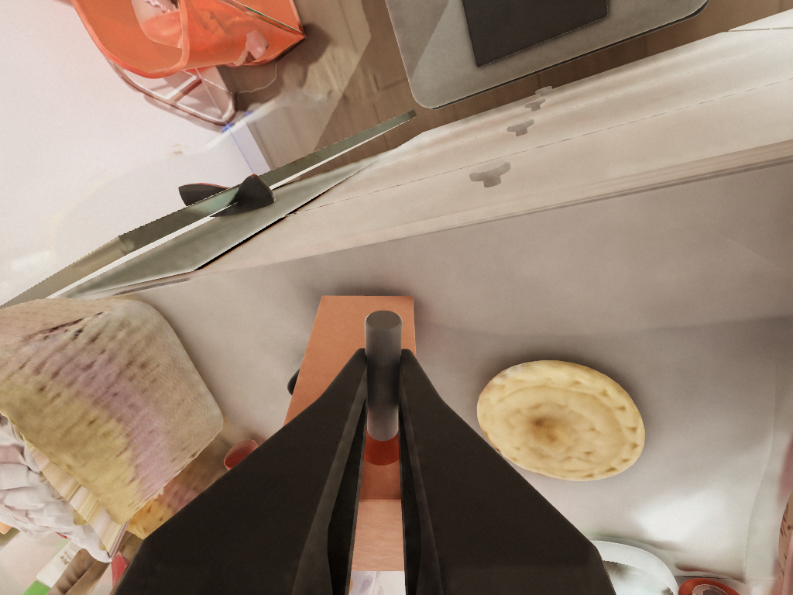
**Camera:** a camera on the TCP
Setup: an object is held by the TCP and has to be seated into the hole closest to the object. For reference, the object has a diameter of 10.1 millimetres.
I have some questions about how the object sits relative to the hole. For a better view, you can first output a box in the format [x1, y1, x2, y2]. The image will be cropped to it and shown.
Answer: [300, 340, 460, 500]
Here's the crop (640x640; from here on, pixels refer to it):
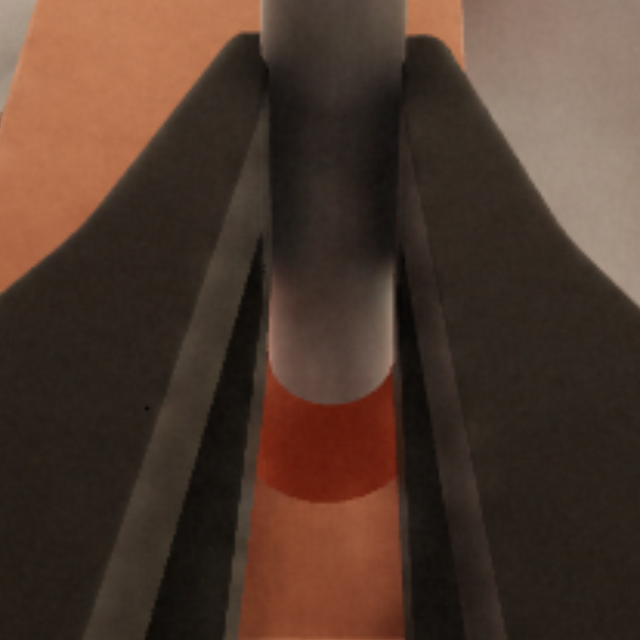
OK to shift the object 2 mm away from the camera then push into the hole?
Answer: No. That move goes the wrong way. Shift the object 2 mm toward the camera. Then guide it straight in.
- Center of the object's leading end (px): (331, 364)
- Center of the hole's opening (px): (328, 417)
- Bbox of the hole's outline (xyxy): [234, 339, 422, 502]
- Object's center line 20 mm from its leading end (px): (332, 186)
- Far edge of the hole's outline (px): (327, 339)
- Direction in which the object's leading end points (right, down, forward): [-0.02, 0.85, 0.53]
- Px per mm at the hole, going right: 12.2
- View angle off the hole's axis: 35.7°
